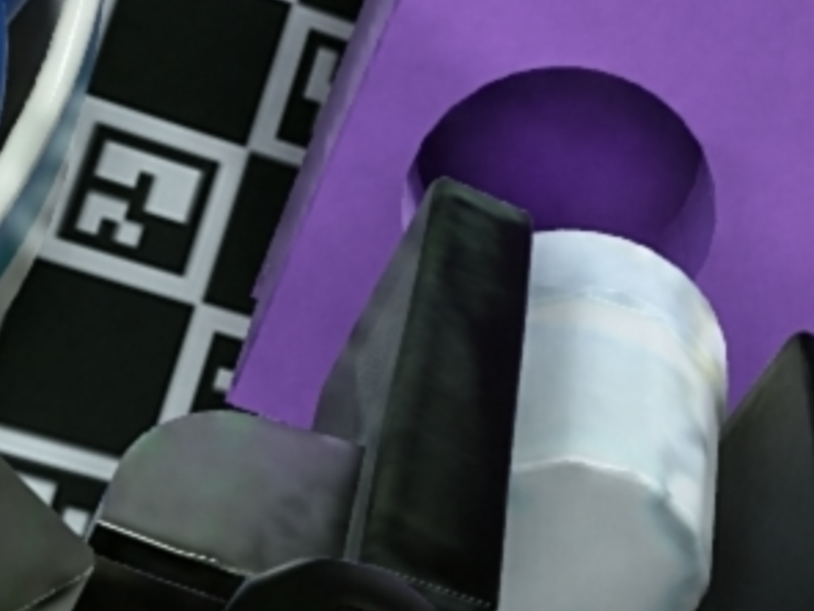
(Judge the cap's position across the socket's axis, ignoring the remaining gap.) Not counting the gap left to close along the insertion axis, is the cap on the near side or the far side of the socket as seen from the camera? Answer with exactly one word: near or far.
far
